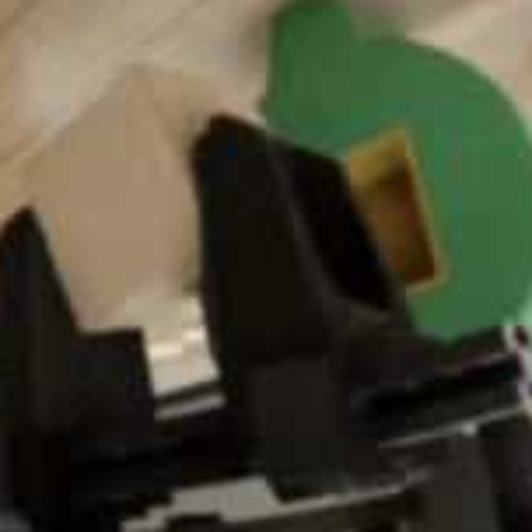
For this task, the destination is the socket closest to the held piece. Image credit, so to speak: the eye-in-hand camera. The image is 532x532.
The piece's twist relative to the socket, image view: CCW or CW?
CCW
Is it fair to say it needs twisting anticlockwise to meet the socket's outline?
No
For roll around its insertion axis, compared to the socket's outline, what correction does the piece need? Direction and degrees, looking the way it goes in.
Clockwise 13°
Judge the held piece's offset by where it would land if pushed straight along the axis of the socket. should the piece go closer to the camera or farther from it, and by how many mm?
closer to the camera, 1.5 mm
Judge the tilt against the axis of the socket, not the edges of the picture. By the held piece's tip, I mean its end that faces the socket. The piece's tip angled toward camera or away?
away
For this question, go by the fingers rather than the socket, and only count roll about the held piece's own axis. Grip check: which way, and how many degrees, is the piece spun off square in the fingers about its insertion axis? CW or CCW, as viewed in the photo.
CCW 14°
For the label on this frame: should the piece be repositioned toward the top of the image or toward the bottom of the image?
Top
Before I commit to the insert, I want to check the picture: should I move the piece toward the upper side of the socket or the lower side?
Move it toward the upper side in the picture.
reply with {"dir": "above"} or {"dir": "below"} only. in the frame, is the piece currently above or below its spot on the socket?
{"dir": "below"}
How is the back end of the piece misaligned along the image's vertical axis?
Tilted down
